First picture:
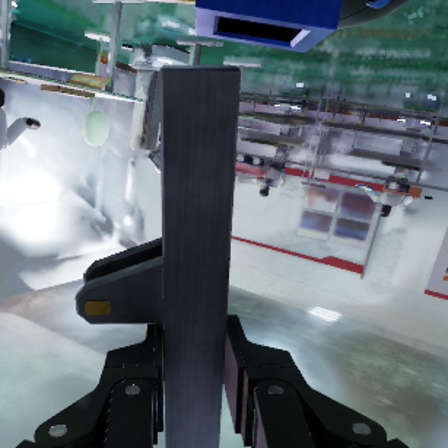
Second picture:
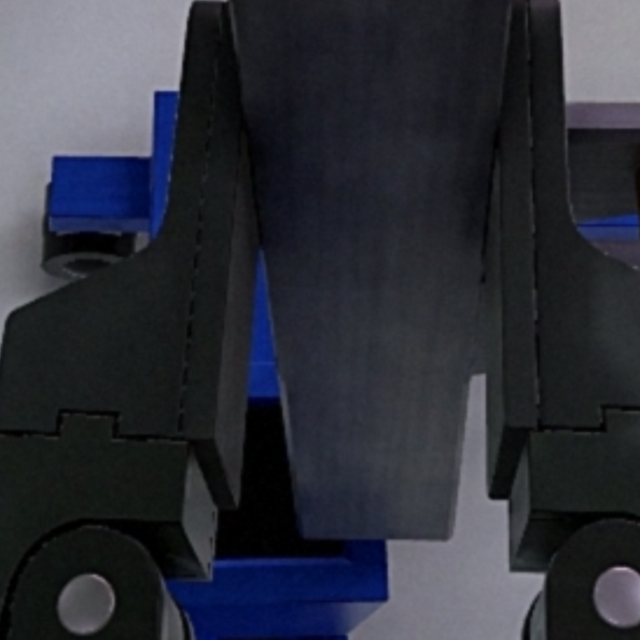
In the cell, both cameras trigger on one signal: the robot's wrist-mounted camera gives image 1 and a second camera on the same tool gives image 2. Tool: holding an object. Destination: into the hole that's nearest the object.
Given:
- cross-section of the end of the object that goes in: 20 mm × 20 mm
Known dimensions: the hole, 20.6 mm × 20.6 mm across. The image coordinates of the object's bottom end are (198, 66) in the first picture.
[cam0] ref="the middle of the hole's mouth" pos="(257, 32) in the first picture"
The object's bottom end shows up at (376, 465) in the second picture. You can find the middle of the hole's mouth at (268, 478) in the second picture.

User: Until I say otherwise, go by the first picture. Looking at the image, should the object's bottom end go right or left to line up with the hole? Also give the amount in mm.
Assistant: right, 13.5 mm
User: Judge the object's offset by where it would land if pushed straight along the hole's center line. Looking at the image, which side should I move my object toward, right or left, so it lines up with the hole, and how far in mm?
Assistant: Right, 13.5 mm
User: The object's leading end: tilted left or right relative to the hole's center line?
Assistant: left
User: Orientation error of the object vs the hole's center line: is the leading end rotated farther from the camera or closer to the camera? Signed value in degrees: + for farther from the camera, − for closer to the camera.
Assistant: -10
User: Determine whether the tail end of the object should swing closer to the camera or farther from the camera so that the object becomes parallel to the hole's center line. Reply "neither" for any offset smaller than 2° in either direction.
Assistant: closer
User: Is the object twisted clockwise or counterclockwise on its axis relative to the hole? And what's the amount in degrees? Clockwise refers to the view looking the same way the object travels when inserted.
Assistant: clockwise, 4°
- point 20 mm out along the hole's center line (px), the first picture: (241, 114)
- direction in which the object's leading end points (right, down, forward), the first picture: [0.00, -0.89, -0.46]
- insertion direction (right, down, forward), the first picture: [0.15, -0.94, -0.31]
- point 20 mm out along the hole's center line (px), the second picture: (283, 447)
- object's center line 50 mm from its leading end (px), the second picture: (375, 295)
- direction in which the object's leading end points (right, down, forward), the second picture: [0.01, 0.62, 0.79]
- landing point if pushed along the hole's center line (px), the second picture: (365, 480)
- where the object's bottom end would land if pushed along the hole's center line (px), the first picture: (205, 24)
